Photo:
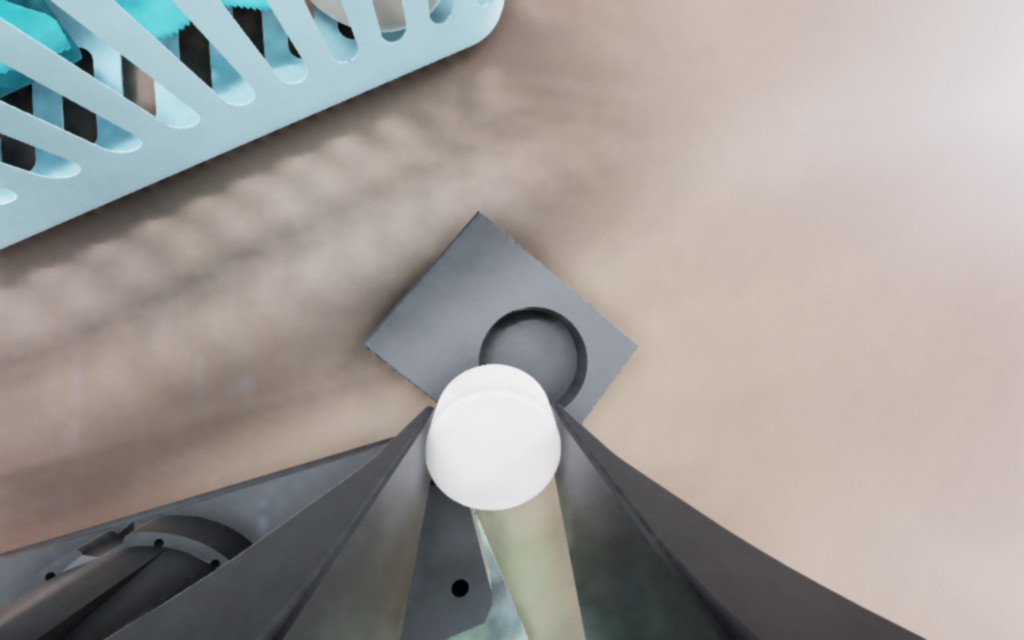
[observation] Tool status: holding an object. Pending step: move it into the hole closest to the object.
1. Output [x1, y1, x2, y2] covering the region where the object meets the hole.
[340, 280, 700, 640]
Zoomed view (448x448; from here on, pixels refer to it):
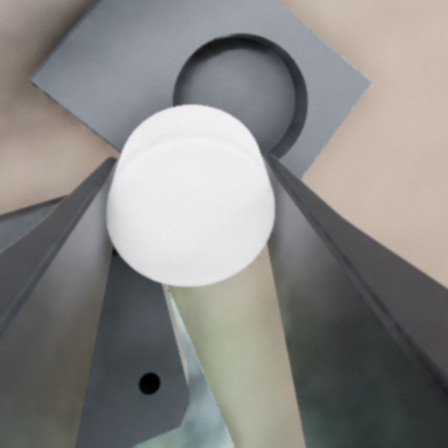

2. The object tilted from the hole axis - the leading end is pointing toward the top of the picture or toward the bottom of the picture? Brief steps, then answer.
Leading end at [191, 171]
10 mm back along its center line: [191, 192]
If it were straight, that would be at [194, 181]
The difference has a component of 11.2 px toward the bottom of the picture
At about 4.07 px/mm, that's 11.2 / 4.07 = 2.8 mm
Its tail end leans asin(2.8 / 10) = 16° that way, so its leading end points toward the top of the picture
Answer: Up

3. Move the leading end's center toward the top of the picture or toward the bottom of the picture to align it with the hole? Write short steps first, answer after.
Leading end at [191, 171], hole at [241, 102]
Gap along the axis ≈ 7.8 mm
Pushed straight in, it lands at [189, 164]
Its miss has a component of 61.4 px toward the bottom of the picture
Scale that way ≈ 3.37 px/mm
Offset = 61.4 / 3.37 = 18.2 mm
Answer: Up

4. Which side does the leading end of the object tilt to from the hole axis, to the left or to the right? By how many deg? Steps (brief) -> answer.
Leading end at [191, 171]
10 mm back along its center line: [191, 192]
If it were straight, that would be at [194, 181]
The difference has a component of 2.5 px to the left
At about 4.0 px/mm, that's 2.5 / 4.0 = 0.6 mm
Its tail end leans asin(0.6 / 10) = 3° that way, so its leading end points to the right
Answer: Right, 3°

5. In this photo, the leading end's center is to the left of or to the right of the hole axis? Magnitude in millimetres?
Left, 15.8 mm
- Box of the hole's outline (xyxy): [173, 33, 307, 171]
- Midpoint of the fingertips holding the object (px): [187, 165]
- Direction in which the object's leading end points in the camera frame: [-0.06, -0.22, 0.97]
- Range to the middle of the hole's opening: 11.8 cm
